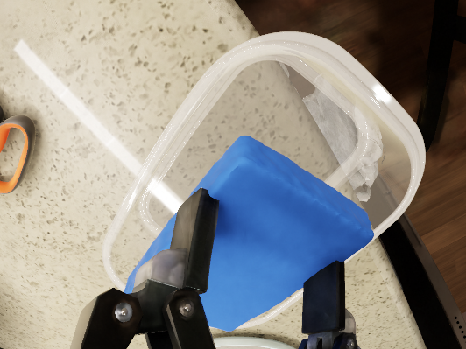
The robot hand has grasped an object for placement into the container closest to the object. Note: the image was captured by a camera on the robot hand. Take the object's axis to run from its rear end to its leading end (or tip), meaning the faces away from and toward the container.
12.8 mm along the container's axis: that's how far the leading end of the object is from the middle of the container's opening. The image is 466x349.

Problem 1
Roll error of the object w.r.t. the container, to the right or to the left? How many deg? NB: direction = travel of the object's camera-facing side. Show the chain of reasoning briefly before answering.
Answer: Across its leading end, its midline runs from [168, 218] to [288, 270]
Matched to the container, that would run from [168, 219] to [288, 270]
So it's rolled about 0°
So: 0°

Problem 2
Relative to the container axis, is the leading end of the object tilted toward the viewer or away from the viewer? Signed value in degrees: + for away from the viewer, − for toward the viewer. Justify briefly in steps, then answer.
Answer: If it were straight, the object would be seen about 43° from end-on
It's seen about 51° from end-on
Its rear end leans 51 - 43 = 8° away from the viewer, so its leading end points toward the viewer
So: -8

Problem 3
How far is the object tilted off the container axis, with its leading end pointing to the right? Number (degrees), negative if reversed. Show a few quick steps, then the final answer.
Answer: Leading end at [234, 247]
10 mm back along its center line: [235, 263]
If it were straight, that would be at [234, 261]
The difference has a component of 0.4 px to the right
At about 2.08 px/mm, that's 0.4 / 2.08 = 0.2 mm
Its rear end leans asin(0.2 / 10) = 1° that way, so its leading end points to the left
So: -1

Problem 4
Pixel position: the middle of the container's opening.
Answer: [249, 230]

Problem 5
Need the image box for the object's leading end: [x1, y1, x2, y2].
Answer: [125, 127, 368, 311]

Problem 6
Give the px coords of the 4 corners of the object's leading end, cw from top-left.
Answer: [244, 127], [368, 211], [230, 311], [125, 276]

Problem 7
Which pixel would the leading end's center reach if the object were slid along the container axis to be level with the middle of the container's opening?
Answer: [234, 231]

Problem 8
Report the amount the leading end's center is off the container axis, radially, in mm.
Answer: 8.1
